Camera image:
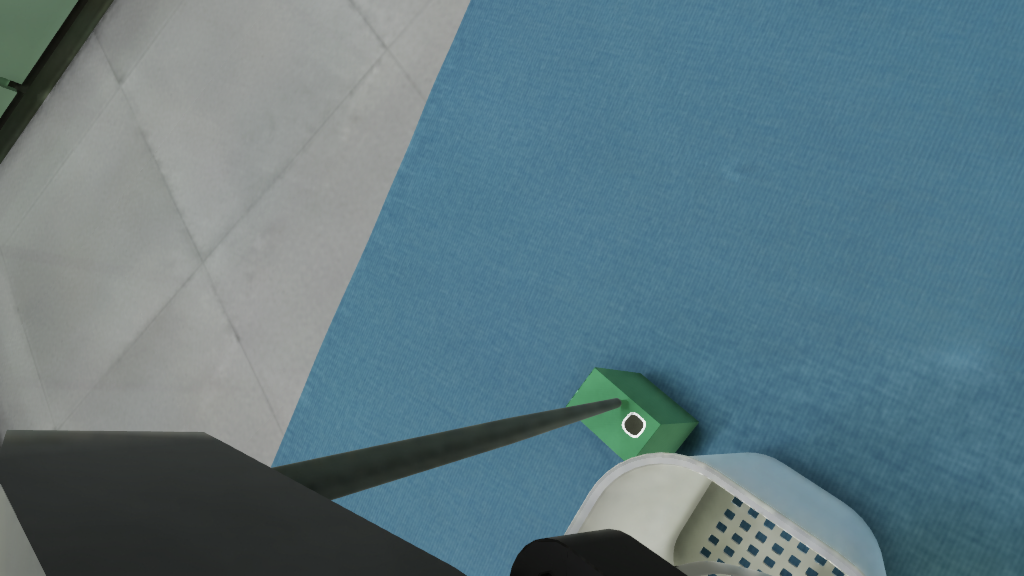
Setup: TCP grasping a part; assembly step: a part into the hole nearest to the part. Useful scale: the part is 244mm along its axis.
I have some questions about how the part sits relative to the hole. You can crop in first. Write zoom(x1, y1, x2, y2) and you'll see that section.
zoom(560, 350, 670, 460)
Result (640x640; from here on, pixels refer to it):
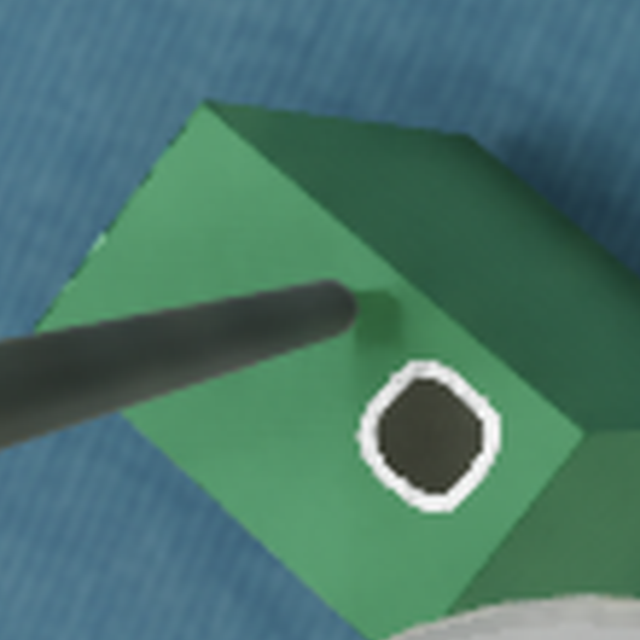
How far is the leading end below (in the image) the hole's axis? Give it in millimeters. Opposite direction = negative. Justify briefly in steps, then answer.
Leading end at (335, 307), hole at (429, 436)
Gap along the axis ≈ 4.8 mm
Pushed straight in, it lands at (363, 307)
Its miss has a component of 129.8 px toward the top of the picture
Scale that way ≈ 16.87 px/mm
Offset = 129.8 / 16.87 = 7.7 mm
So: -7.7
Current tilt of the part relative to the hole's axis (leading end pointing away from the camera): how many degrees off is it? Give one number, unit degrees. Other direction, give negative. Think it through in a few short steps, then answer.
If it were straight, the part would be seen about 20° from end-on
It's seen about 20° from end-on
Its back end leans 20 - 20 = 0°
So: 0
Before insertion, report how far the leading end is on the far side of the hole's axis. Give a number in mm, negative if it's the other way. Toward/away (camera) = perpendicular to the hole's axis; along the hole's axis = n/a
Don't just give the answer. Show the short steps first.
Leading end at (335, 307), hole at (429, 436)
Gap along the axis ≈ 4.8 mm
Pushed straight in, it lands at (363, 307)
Its miss has a component of 59.7 px further from the camera
Scale that way ≈ 15.82 px/mm
Offset = 59.7 / 15.82 = 3.8 mm
So: 3.8
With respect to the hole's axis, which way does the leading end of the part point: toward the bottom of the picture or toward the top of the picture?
Up
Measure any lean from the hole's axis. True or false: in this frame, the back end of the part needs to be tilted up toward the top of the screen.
True
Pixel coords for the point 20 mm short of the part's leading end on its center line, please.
(213, 338)
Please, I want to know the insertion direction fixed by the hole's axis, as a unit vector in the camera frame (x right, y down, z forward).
[0.48, 0.15, 0.86]
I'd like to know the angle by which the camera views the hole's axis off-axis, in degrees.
19
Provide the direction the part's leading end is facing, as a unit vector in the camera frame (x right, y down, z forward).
[0.47, 0.06, 0.88]
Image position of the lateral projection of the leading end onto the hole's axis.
(401, 437)
